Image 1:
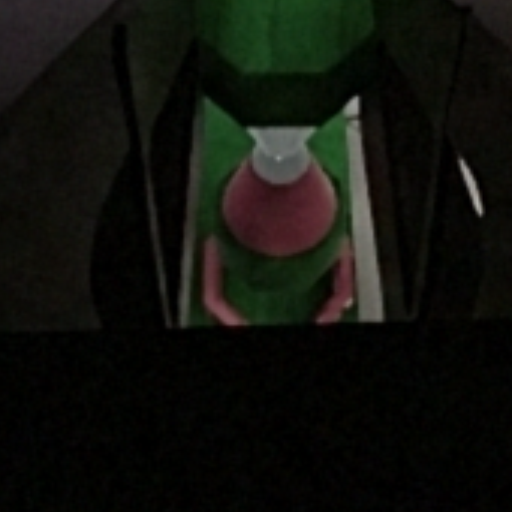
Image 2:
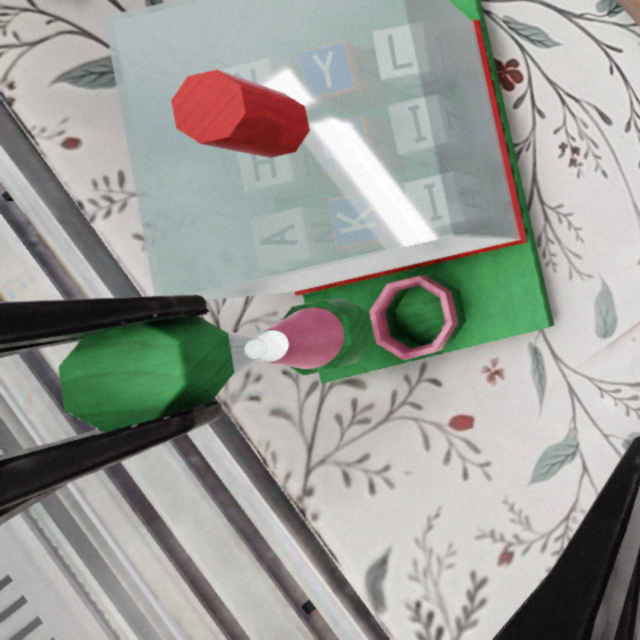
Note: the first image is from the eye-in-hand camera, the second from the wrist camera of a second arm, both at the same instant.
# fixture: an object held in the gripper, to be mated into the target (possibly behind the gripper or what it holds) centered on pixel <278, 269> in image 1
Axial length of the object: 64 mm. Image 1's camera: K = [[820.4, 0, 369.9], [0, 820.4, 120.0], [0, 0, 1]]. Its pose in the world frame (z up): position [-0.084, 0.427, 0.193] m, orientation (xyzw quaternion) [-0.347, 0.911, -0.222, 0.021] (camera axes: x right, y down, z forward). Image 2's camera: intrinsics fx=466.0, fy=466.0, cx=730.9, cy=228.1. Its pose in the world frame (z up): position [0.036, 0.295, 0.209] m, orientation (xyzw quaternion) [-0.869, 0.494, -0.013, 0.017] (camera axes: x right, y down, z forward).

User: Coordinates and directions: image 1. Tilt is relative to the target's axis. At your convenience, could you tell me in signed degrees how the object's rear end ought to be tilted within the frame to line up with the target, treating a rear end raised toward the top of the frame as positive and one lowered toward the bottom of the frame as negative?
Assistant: -8.2°
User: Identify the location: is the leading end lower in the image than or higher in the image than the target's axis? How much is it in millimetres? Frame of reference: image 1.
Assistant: Lower, 2.3 mm
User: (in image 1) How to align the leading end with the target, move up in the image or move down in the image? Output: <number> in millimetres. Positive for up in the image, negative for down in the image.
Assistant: 2.3
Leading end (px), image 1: (279,235)
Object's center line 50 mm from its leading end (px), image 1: (281,68)
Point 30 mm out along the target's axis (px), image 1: (281,227)
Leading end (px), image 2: (337,332)
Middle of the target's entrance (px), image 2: (410,317)
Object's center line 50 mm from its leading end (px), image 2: (189,362)
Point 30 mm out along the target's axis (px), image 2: (351,330)
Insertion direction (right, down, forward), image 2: [-0.01, 0.04, 1.00]
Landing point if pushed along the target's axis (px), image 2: (404,318)
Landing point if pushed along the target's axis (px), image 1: (277,279)
